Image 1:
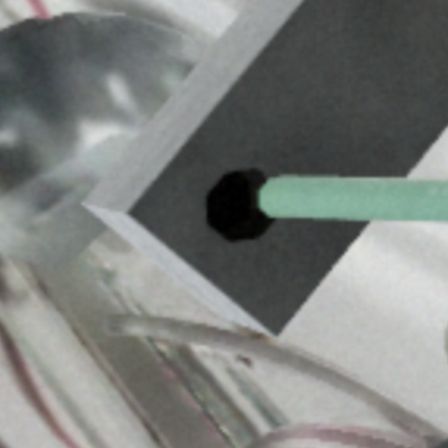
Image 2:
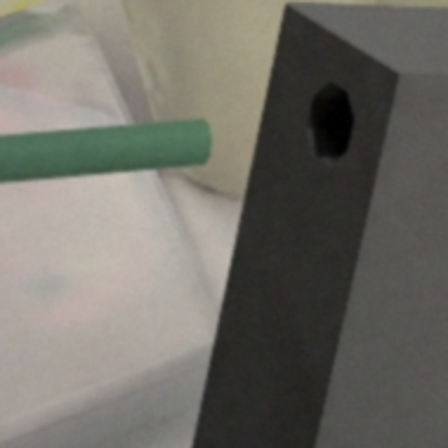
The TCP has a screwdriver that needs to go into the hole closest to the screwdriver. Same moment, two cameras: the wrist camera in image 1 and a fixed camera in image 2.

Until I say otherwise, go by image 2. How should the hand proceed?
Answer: Tilt the screwdriver's rear end 3.3° up in the image and 7.8° closer to the camera, pivoting on its leading end. Shift the screwdriver 2 mm up in the image. Then push it straight in.
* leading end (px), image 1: (277, 195)
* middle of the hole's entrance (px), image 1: (243, 204)
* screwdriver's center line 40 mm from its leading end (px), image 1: (410, 201)
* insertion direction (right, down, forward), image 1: [-0.23, -0.04, 0.97]
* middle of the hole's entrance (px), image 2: (329, 125)
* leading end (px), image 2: (205, 142)
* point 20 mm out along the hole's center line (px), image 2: (182, 127)
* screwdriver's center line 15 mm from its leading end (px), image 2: (76, 152)
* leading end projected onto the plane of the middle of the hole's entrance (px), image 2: (329, 139)
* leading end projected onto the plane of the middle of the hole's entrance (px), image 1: (248, 191)
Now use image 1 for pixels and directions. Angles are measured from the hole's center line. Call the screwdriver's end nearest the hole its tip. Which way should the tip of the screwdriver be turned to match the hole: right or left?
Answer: Right
